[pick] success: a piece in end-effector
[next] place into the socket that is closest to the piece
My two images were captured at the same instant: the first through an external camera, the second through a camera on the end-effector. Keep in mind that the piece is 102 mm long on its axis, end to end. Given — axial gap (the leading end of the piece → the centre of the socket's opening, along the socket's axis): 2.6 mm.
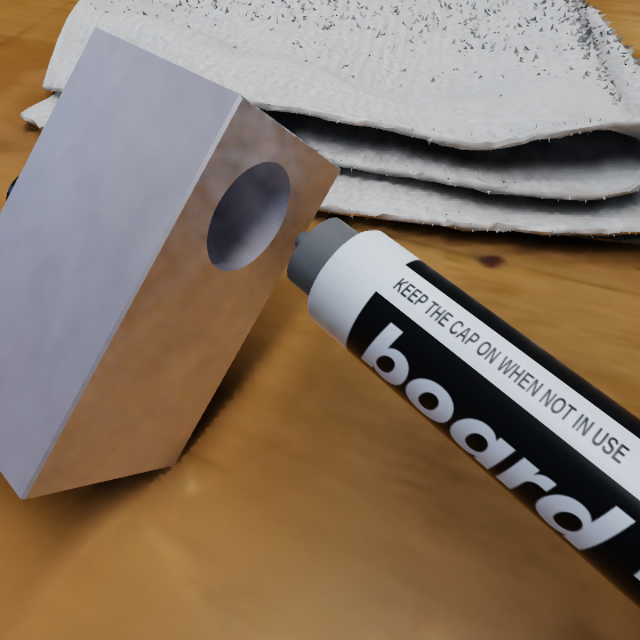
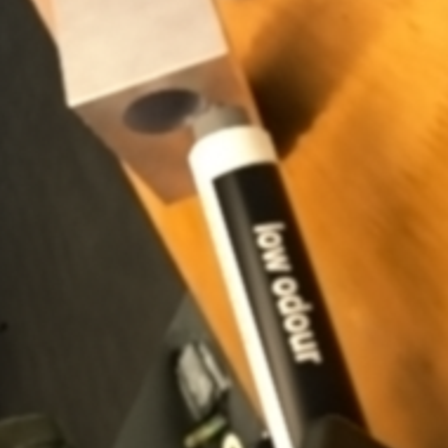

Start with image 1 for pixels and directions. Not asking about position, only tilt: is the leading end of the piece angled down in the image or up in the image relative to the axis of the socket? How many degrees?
7 degrees up
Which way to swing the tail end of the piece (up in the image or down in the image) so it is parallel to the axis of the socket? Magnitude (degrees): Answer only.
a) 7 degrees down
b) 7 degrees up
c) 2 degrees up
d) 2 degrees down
b
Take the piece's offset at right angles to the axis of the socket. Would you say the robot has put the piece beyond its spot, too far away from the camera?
Yes
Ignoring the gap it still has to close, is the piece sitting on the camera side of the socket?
No
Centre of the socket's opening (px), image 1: (250, 218)
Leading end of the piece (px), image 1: (298, 236)
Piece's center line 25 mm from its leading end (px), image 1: (414, 330)
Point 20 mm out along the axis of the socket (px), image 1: (353, 281)
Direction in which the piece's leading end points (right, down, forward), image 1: [-0.65, -0.55, 0.53]
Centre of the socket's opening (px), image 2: (165, 112)
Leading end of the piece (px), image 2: (215, 103)
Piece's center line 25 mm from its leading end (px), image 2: (247, 202)
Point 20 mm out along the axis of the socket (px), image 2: (183, 187)
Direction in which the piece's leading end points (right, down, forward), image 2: [-0.34, -0.86, 0.37]
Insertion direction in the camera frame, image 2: [-0.32, -0.81, 0.48]
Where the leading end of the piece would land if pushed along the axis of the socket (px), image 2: (213, 94)
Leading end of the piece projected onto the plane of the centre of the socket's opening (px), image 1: (286, 229)
